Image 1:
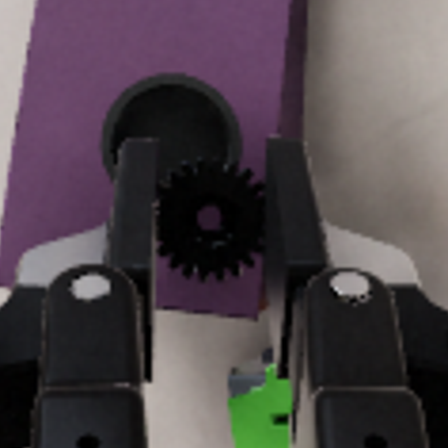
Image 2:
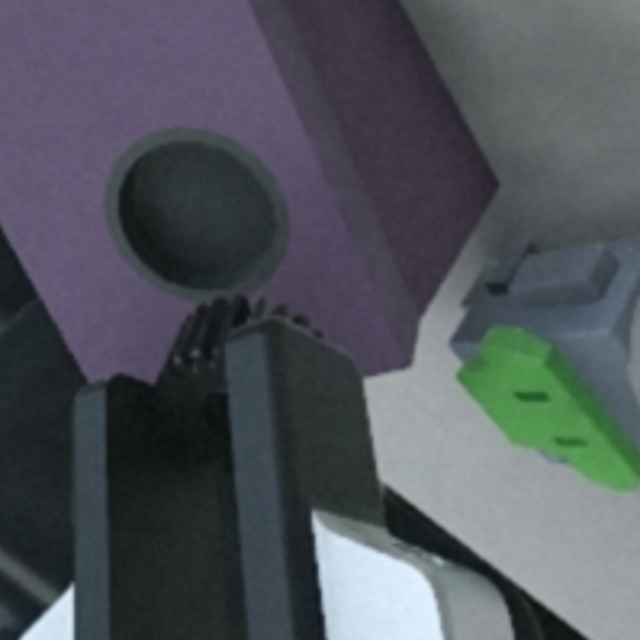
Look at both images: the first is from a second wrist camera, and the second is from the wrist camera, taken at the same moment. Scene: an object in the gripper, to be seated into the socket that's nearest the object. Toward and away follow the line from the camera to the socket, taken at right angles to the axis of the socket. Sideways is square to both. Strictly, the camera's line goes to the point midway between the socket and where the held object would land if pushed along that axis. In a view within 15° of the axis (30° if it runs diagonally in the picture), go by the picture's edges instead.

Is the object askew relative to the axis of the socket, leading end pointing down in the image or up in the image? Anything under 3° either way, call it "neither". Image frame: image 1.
Up
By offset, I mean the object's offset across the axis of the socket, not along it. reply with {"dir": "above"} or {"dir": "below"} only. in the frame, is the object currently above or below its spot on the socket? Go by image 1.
{"dir": "below"}
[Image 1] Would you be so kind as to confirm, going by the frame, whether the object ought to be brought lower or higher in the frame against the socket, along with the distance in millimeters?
Higher, 16.1 mm
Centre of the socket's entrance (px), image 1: (171, 143)
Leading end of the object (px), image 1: (208, 216)
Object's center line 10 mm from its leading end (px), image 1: (210, 219)
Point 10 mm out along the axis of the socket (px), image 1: (173, 135)
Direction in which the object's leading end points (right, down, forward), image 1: [-0.12, 0.05, 0.99]
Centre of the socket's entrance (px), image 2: (194, 218)
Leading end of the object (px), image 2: (254, 356)
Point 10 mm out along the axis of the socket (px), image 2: (174, 248)
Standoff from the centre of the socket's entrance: 18.0 mm
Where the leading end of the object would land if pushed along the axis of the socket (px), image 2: (282, 291)
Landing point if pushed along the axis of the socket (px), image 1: (201, 223)
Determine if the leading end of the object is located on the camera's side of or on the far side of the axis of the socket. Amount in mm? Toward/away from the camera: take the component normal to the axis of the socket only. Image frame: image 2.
Far side, 3.8 mm
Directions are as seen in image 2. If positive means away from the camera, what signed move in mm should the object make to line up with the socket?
-3.8 mm
